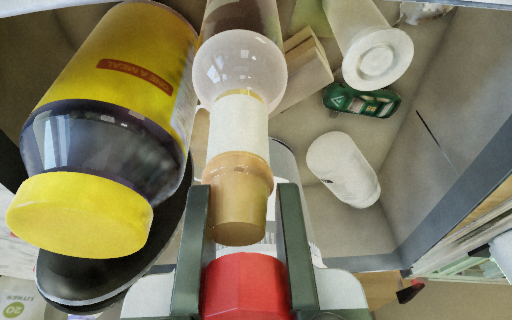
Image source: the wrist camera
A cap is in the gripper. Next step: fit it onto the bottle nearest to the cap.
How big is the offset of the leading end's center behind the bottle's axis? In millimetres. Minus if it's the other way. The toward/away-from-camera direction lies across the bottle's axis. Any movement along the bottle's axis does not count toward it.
+0.3

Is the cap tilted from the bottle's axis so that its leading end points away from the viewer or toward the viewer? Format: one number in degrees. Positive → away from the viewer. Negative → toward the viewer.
+8.5

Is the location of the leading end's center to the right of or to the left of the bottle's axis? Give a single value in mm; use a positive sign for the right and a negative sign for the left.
+2.9

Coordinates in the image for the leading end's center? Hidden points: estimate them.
[245, 272]

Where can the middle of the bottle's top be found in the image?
[236, 235]

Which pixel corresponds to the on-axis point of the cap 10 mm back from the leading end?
[246, 309]

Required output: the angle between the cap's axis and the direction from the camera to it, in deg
63.3

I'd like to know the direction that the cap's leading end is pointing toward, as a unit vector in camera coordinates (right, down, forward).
[-0.03, -0.66, 0.75]

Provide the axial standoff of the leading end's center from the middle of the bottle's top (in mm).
11.6

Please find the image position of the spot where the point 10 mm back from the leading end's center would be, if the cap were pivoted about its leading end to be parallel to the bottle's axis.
[245, 311]

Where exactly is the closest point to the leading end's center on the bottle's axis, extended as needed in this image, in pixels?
[235, 272]

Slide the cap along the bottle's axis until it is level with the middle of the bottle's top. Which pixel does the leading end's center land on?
[245, 235]

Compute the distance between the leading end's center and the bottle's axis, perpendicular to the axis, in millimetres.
2.9
